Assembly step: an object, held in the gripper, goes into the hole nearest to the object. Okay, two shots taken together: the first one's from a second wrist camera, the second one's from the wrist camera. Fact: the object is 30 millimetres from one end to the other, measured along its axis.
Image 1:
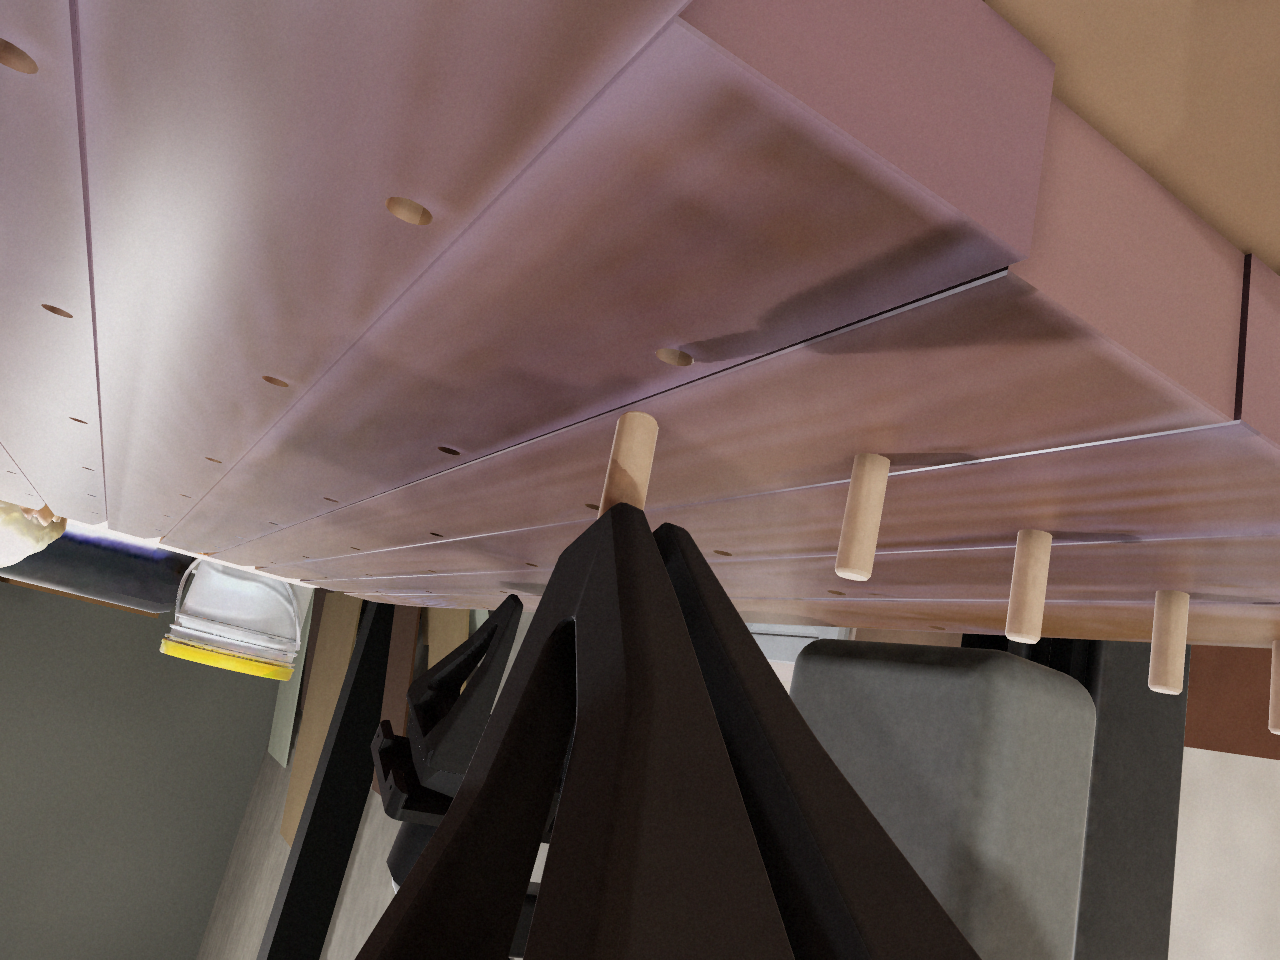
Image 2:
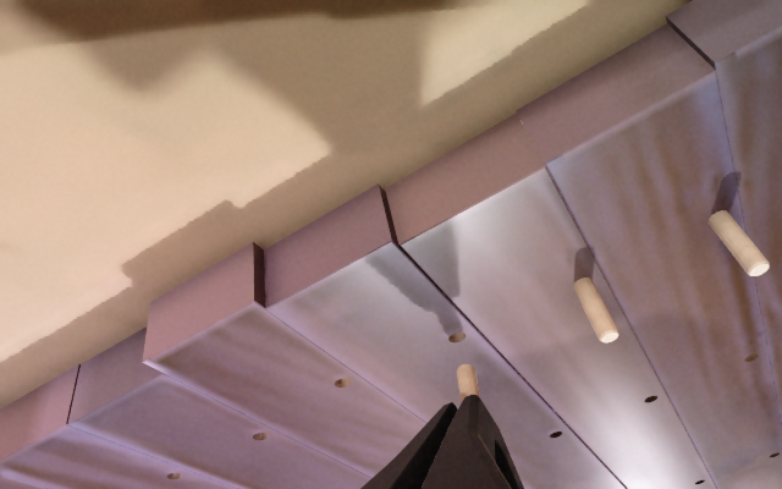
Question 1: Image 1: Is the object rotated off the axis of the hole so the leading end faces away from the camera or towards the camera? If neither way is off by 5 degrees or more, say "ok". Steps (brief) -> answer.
Leading end at (639, 419)
10 mm back along its center line: (626, 484)
If it were straight, that would be at (621, 488)
The difference has a component of 3.5 px towards the camera
At about 1.82 px/mm, that's 3.5 / 1.82 = 1.9 mm
Its back end leans asin(1.9 / 10) = 11° that way, so its leading end points away from the camera
Answer: away
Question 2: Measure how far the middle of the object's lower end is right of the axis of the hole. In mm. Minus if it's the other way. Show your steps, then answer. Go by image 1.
Leading end at (639, 419), hole at (674, 357)
Gap along the axis ≈ 9.2 mm
Pushed straight in, it lands at (654, 359)
Its miss has a component of 19.7 px left
Scale that way ≈ 7.24 px/mm
Offset = 19.7 / 7.24 = 2.7 mm
Answer: -2.7
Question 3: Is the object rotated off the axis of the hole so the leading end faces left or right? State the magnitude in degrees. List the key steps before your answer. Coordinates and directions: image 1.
Leading end at (639, 419)
10 mm back along its center line: (626, 484)
If it were straight, that would be at (621, 488)
The difference has a component of 3.6 px right
At about 7.52 px/mm, that's 3.6 / 7.52 = 0.5 mm
Its back end leans asin(0.5 / 10) = 3° that way, so its leading end points left
Answer: left, 3 degrees
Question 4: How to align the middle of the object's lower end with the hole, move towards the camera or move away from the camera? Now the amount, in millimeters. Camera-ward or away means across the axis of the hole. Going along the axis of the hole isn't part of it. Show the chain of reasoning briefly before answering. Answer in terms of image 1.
Image 1: leading end at (639, 419), hole at (674, 357)
Image 2: leading end at (465, 368), hole at (457, 337)
Let g be the gap along the axis, d the offset away from image 1's camera, and s the offset to the right in image 1
s ≈ -2.7 mm
In image 1 it looks 9.4 mm out along the axis: 0.92 g + 0.39 d = 9.4
In image 2 it looks -0.3 mm across the axis (right is positive): 0.7 d + 0.71 s = -0.3
Solving: g = 9.2 mm, d = 2.3 mm
Answer: towards, 2.3 mm
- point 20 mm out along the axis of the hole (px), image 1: (641, 495)
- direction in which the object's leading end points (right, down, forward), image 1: [0.17, -0.89, 0.43]
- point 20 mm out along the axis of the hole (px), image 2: (474, 394)
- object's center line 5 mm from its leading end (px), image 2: (467, 382)
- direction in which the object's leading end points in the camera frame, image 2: [-0.03, -0.62, 0.79]
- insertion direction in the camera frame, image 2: [-0.17, -0.71, 0.68]
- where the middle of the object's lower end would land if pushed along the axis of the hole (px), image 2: (458, 343)
